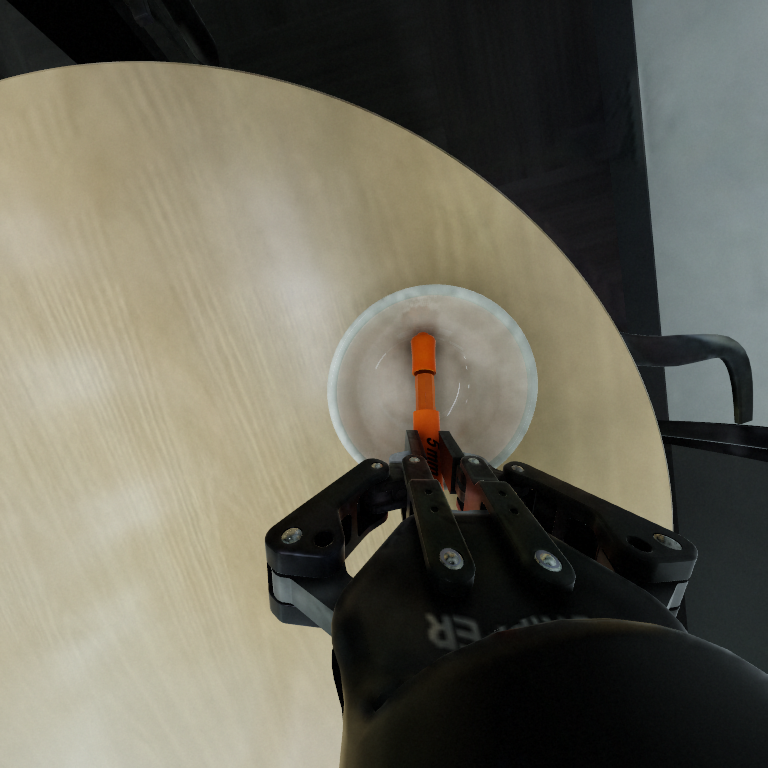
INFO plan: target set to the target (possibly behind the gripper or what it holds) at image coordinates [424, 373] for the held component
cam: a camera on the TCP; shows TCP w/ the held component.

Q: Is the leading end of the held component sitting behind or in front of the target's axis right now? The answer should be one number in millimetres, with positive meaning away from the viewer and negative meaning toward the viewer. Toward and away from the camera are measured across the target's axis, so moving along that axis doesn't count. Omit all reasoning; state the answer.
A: -0.1

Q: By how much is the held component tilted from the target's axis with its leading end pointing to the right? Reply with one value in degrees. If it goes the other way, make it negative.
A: -0.3

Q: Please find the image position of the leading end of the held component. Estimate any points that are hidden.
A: (424, 376)

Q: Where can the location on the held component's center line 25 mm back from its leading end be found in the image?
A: (425, 409)

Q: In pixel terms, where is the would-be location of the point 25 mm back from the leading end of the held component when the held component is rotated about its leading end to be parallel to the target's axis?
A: (425, 409)

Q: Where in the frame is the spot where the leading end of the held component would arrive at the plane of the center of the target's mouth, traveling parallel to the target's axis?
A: (424, 373)
